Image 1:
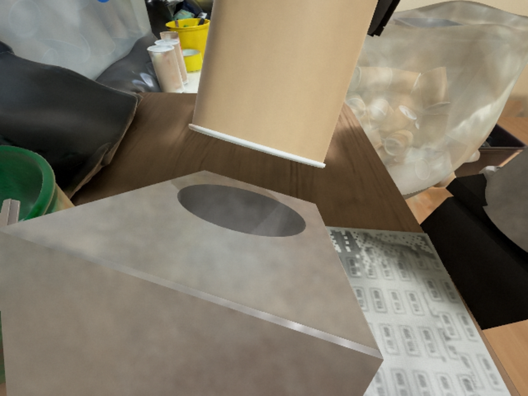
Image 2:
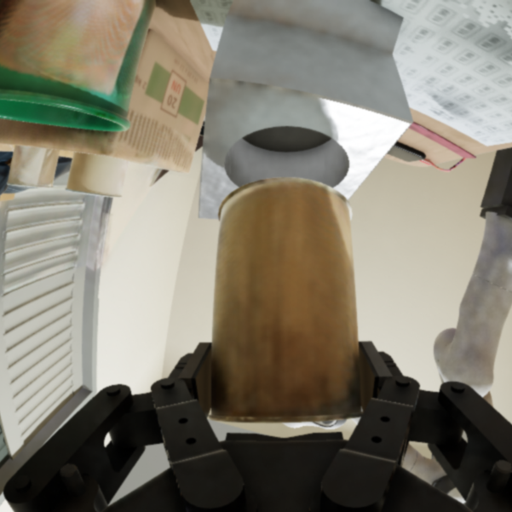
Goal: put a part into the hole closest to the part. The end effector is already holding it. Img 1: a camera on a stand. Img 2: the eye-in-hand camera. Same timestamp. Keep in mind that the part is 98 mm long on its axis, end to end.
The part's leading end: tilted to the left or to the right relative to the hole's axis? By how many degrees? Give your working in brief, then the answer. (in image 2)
Leading end at (285, 215)
50 mm back along its center line: (286, 311)
If it were straight, that would be at (285, 312)
The difference has a component of 1.4 px to the right
At about 2.21 px/mm, that's 1.4 / 2.21 = 0.6 mm
Its rear end leans asin(0.6 / 50) = 1° that way, so its leading end points to the left
Answer: Left, 1°

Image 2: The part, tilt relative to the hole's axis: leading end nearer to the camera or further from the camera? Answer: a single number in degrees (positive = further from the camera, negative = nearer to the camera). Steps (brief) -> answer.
If it were straight, the part would be seen about 60° from end-on
It's seen about 59° from end-on
Its rear end leans 60 - 59 = 1° nearer to the camera, so its leading end points further from the camera
Answer: +1

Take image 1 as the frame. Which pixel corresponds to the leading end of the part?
(258, 148)

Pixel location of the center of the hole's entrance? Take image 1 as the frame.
(244, 205)

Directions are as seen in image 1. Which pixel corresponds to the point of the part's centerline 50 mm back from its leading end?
(289, 35)

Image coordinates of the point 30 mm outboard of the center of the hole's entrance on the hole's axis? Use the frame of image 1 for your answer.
(259, 149)

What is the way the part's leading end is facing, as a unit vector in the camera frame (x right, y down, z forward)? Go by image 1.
[-0.28, 0.93, 0.24]

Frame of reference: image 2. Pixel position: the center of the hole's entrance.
(287, 167)

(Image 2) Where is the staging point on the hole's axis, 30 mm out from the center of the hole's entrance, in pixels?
(286, 214)

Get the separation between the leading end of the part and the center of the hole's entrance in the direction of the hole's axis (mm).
30.3 mm

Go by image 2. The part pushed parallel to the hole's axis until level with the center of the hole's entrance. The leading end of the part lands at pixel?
(285, 167)

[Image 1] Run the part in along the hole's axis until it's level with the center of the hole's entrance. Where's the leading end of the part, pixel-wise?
(243, 205)

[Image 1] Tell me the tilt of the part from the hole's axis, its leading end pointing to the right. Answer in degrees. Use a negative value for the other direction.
-1
